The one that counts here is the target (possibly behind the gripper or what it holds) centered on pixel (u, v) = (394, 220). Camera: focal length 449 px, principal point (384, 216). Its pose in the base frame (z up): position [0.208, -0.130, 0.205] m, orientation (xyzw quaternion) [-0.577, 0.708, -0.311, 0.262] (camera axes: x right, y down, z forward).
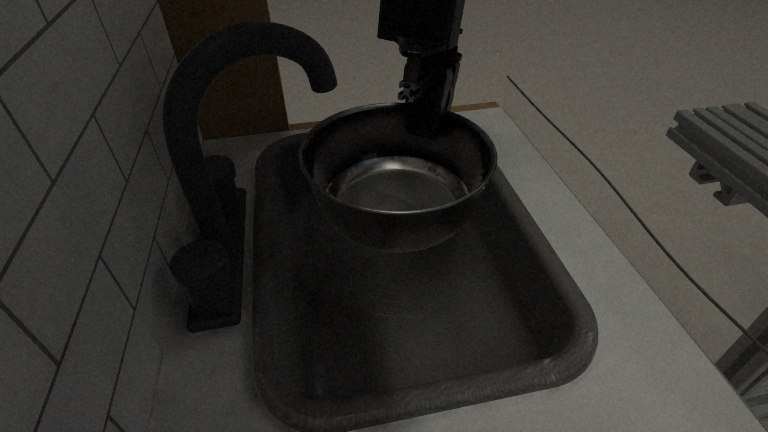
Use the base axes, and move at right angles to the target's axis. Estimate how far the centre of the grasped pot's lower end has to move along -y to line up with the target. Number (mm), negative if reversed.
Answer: -4
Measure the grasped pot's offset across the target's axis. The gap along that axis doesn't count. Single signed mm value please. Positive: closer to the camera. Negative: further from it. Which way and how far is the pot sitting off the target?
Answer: -13
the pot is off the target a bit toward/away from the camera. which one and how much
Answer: away, 13 mm
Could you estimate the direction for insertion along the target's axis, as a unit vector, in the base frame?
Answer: [0.00, 0.00, -1.00]
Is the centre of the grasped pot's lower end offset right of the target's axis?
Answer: yes
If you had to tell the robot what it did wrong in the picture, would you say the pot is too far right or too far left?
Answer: I'd say it's too far right.
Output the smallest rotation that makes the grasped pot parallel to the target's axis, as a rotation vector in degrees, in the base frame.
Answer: [0, 0, 0]
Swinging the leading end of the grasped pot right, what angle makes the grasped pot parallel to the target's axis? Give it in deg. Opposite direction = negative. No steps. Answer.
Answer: 0
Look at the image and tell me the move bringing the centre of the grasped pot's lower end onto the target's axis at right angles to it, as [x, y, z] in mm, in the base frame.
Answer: [-11.8, 4.5, 0.0]
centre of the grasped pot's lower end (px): (397, 207)
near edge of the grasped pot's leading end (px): (396, 253)
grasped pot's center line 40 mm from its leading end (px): (397, 157)
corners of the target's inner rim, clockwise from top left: (266, 141), (458, 119), (604, 349), (269, 416)
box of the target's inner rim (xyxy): [266, 119, 604, 416]
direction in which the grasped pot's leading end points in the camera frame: [0.02, 0.75, 0.67]
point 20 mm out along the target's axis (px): (394, 196)
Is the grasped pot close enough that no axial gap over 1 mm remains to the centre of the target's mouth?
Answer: yes
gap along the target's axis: 0 mm
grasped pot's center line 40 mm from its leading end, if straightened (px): (397, 157)
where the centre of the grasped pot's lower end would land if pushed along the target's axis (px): (397, 207)
